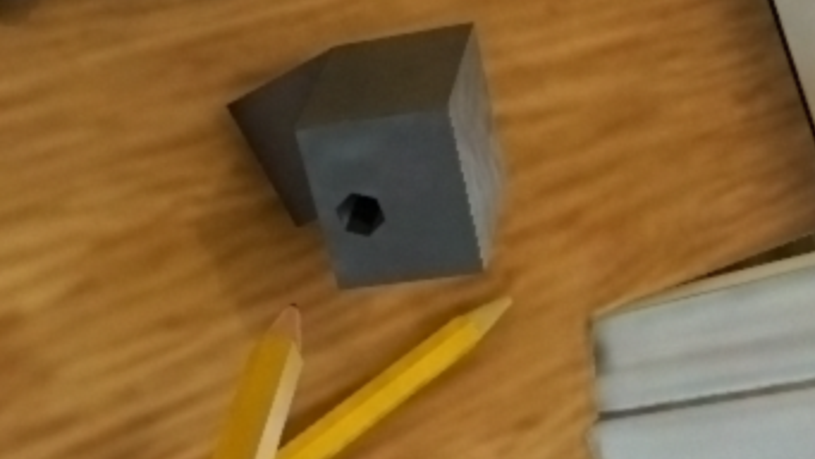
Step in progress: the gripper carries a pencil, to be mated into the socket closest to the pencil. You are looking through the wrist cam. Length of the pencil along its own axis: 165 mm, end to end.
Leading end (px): [293, 305]
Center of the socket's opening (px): [360, 214]
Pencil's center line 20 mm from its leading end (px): [270, 377]
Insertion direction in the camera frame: [0.24, -0.56, 0.79]

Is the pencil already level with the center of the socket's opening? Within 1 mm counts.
No
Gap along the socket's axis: 37 mm
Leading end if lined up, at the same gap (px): [316, 330]
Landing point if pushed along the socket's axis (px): [340, 191]

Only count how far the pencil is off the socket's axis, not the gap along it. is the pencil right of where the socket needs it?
no

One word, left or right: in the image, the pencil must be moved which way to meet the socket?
right

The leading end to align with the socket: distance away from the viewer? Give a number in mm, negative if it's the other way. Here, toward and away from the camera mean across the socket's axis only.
3

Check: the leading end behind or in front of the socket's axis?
In front

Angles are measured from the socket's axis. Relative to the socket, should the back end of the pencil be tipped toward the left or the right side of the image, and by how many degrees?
Toward the left side, 2 degrees

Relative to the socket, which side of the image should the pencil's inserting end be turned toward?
Right

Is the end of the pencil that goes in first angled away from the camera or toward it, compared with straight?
away
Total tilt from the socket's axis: 3°
